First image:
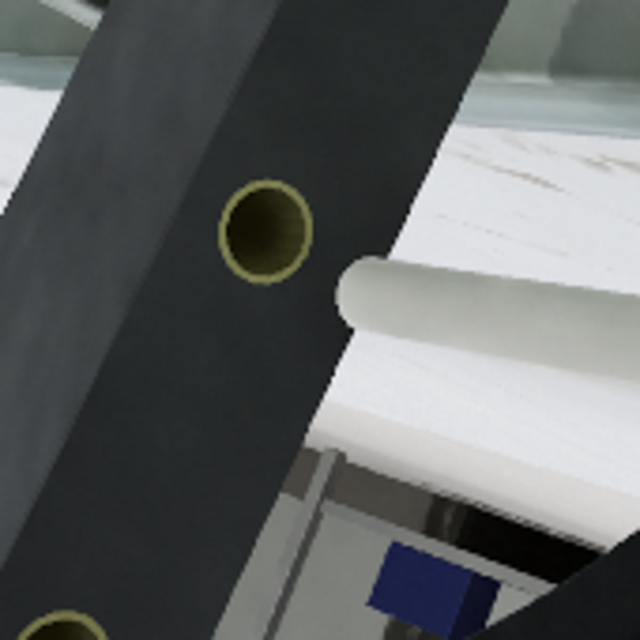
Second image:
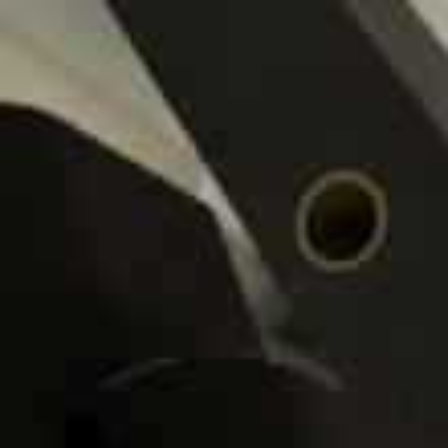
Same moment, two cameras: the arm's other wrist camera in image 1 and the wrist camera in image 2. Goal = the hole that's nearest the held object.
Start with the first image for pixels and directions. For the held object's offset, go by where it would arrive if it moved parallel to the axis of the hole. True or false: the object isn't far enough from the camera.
True
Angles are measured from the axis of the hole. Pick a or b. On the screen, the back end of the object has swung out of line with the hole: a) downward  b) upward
b
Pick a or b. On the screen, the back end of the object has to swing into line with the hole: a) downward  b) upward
a
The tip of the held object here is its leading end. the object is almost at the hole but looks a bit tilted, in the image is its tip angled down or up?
its tip is angled down.
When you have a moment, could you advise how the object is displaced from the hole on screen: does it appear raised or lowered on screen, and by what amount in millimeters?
Lowered, 4.1 mm
